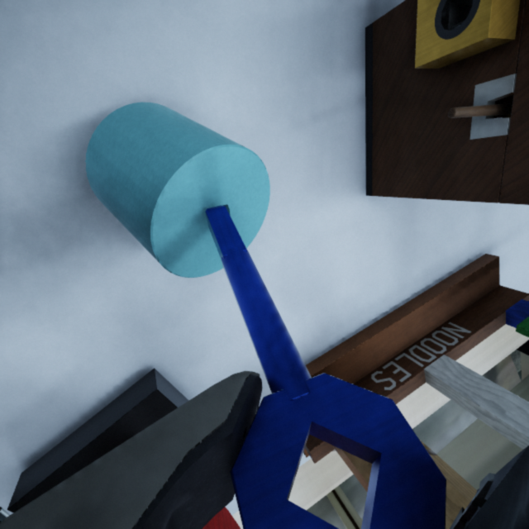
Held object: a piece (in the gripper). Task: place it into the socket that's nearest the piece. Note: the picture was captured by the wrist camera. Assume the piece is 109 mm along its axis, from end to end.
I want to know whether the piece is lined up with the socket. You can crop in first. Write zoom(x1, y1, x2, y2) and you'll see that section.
zoom(150, 150, 300, 300)
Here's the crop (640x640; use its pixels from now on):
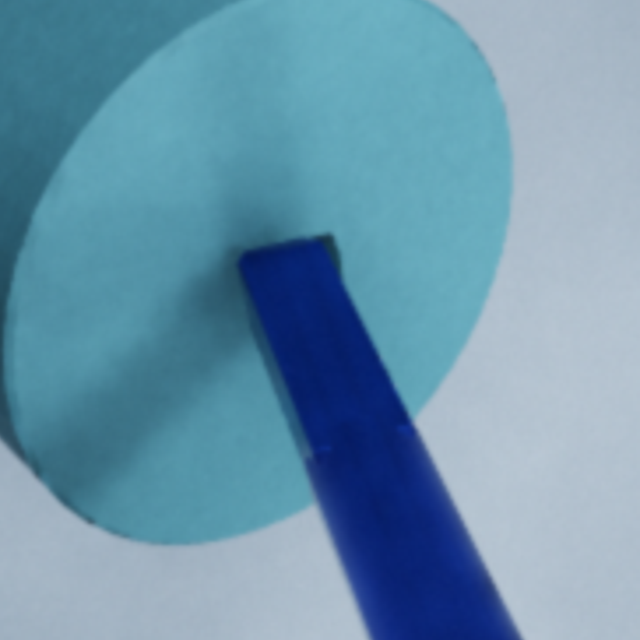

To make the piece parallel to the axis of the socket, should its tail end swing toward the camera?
no

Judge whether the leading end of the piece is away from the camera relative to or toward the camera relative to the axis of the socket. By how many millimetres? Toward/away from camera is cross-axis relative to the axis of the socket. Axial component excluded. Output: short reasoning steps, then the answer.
Leading end at [279, 270], socket at [297, 294]
Gap along the axis ≈ 2.4 mm
Pushed straight in, it lands at [263, 259]
Its miss has a component of 47.8 px toward the camera
Scale that way ≈ 7.29 px/mm
Offset = 47.8 / 7.29 = 6.6 mm
Answer: toward, 6.6 mm
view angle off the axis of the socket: 48°
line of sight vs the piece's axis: 34°
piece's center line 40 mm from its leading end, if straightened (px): [592, 502]
